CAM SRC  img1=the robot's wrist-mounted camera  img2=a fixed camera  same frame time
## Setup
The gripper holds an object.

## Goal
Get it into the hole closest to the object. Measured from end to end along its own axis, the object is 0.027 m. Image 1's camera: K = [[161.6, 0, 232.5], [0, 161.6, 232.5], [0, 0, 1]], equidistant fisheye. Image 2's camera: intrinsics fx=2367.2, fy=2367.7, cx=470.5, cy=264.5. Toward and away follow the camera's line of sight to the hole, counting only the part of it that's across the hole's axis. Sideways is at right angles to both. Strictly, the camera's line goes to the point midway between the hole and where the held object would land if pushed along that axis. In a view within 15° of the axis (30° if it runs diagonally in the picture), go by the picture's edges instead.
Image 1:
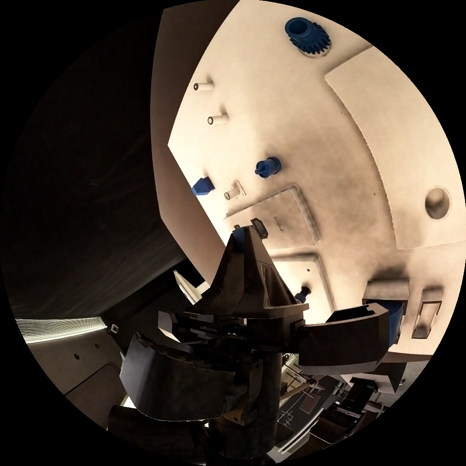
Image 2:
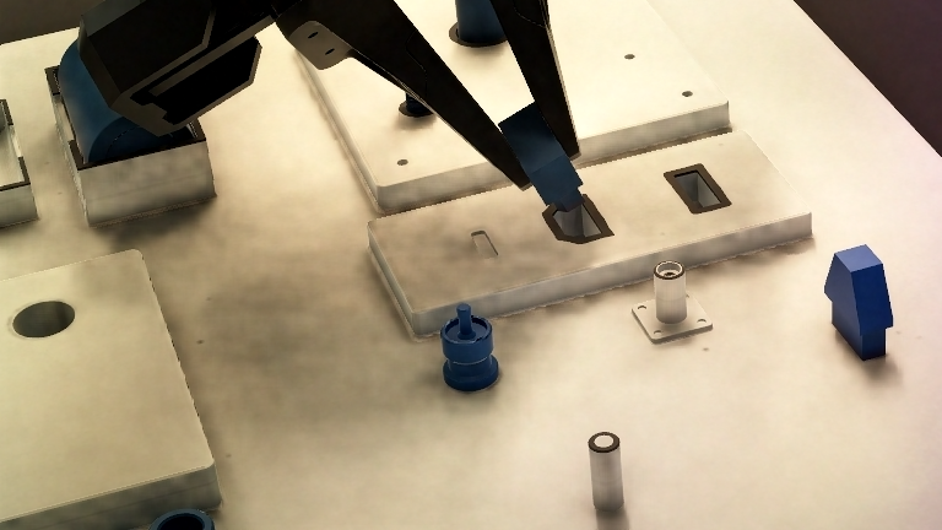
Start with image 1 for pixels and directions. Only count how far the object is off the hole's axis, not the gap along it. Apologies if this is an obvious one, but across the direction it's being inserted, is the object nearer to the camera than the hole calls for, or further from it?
nearer
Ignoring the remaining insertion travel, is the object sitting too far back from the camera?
No.
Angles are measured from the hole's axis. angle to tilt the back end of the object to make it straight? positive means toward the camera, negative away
-26°
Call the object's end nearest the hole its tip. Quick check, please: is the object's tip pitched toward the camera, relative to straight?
No
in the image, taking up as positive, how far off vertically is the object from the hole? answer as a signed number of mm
-3.5 mm
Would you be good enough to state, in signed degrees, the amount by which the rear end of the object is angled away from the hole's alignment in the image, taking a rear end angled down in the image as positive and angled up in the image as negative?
-11°
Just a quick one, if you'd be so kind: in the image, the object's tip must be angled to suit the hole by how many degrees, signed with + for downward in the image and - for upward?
-11°
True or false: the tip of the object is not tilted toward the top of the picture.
True
